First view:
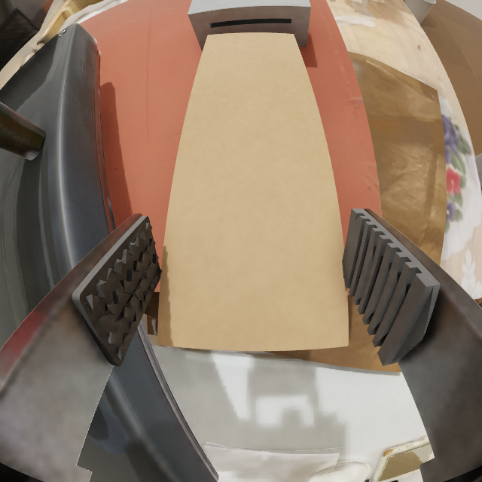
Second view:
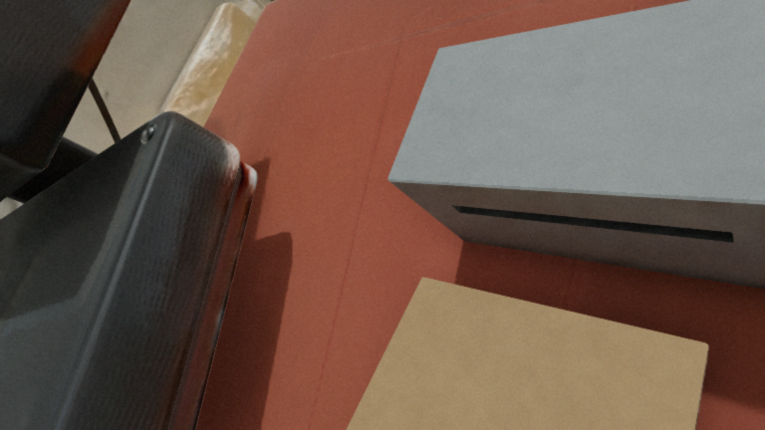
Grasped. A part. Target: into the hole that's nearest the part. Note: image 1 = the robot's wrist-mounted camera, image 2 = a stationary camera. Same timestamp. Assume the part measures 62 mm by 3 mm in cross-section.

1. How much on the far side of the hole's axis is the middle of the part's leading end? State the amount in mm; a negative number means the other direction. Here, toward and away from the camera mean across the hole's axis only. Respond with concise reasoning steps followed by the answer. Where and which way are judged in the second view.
The second view: leading end at (539, 306), hole at (566, 220)
The first view: leading end at (250, 34), hole at (250, 21)
Let g be the gap along the axis, d the offset away from the second view's camera, and s the offset to the right in the second view
s ≈ -0.6 mm
In the second view it looks 20.1 mm out along the axis: 0.94 g + 0.35 d = 20.1
In the first view it looks 10.3 mm out along the axis: 0.56 g + 0.79 d + 0.24 s = 10.3
Solving: g = 22.4 mm, d = -2.6 mm
So: -2.6

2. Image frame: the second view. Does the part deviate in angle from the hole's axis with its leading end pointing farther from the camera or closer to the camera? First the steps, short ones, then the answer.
If it were straight, the part would be seen about 80° from end-on
It's seen about 67° from end-on
Its back end leans 80 - 67 = 13° closer to the camera, so its leading end points farther from the camera
So: Farther

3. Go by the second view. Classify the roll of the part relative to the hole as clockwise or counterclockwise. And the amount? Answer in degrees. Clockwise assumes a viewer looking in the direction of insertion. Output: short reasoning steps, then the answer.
Across its leading end, its midline runs from (424, 279) to (709, 346)
Matched to the hole, that would run from (427, 283) to (708, 341)
So it's rolled about 4° clockwise
So: 4 degrees clockwise

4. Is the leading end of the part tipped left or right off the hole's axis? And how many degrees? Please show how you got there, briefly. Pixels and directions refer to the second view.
Leading end at (539, 306)
20 mm back along its center line: (509, 391)
If it were straight, that would be at (514, 396)
The difference has a component of 6.1 px left
At about 5.15 px/mm, that's 6.1 / 5.15 = 1.2 mm
Its back end leans asin(1.2 / 20) = 3° that way, so its leading end points right
So: 3 degrees right

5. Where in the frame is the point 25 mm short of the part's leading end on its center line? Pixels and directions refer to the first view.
(251, 47)

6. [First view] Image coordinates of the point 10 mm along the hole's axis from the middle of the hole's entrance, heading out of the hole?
(250, 28)

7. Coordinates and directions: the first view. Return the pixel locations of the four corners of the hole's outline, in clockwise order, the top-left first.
(209, 23), (291, 18), (291, 23), (210, 27)

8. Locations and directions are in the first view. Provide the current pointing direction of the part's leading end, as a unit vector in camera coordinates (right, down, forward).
[0.02, -0.96, 0.30]

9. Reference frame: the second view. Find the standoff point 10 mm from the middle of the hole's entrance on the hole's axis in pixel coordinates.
(556, 259)

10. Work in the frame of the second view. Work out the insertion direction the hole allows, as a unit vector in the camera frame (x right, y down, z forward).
[0.35, -0.90, 0.25]

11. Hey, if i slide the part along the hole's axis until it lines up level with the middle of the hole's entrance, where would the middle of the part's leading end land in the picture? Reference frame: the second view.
(564, 215)

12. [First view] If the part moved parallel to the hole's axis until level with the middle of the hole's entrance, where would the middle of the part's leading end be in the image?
(250, 18)
